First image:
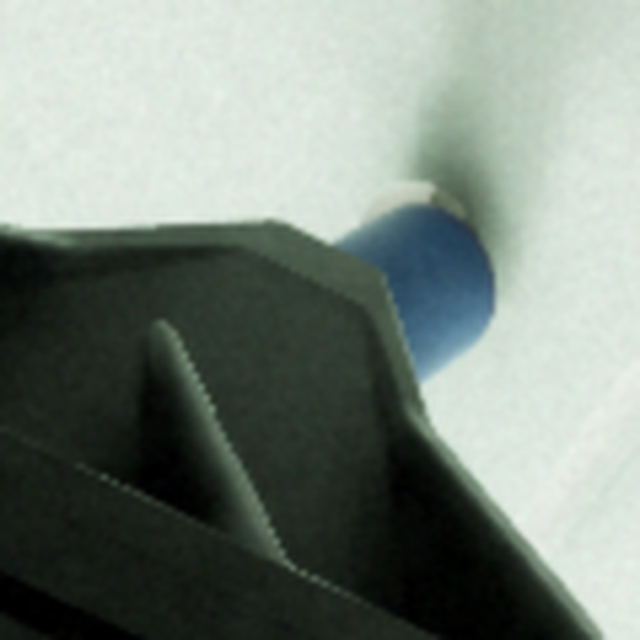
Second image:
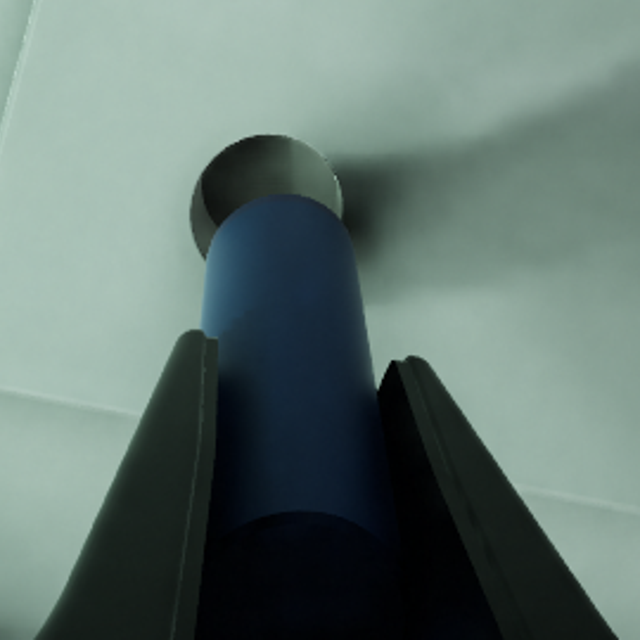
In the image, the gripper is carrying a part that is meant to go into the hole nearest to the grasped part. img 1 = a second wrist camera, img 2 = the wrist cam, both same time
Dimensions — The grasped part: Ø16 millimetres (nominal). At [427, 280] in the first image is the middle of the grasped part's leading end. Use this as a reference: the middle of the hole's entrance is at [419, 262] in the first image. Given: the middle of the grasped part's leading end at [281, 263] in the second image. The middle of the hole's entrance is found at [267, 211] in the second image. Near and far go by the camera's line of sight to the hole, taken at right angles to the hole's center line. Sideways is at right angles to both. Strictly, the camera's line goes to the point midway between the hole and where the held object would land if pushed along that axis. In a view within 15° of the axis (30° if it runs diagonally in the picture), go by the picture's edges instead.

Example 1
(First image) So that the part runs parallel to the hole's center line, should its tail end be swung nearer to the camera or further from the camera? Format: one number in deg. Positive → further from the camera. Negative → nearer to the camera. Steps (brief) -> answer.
If it were straight, the part would be seen about 36° from end-on
It's seen about 29° from end-on
Its tail end leans 36 - 29 = 7° nearer to the camera, so its leading end points further from the camera
=> 7
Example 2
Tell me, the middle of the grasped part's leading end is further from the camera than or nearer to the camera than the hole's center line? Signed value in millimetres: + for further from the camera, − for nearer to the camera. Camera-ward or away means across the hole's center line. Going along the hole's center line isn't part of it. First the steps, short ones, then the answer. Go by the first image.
The first image: leading end at [427, 280], hole at [419, 262]
The second image: leading end at [281, 263], hole at [267, 211]
Let g be the gap along the axis, d the offset away from the first image's camera, and s the offset downward in the first image
s ≈ 1.9 mm
In the first image it looks -0.2 mm out along the axis: 0.59 g + 0.81 d - 0.01 s = -0.2
In the second image it looks 5.2 mm out along the axis: 0.26 g - 0.58 d + 0.77 s = 5.2
Solving: g = 5.3 mm, d = -4.1 mm
=> -4.1
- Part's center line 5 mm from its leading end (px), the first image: [407, 293]
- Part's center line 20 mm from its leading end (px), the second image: [284, 370]
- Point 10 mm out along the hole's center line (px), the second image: [264, 237]
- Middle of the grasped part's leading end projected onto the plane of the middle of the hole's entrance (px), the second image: [281, 248]
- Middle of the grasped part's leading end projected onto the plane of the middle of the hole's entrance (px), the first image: [454, 270]
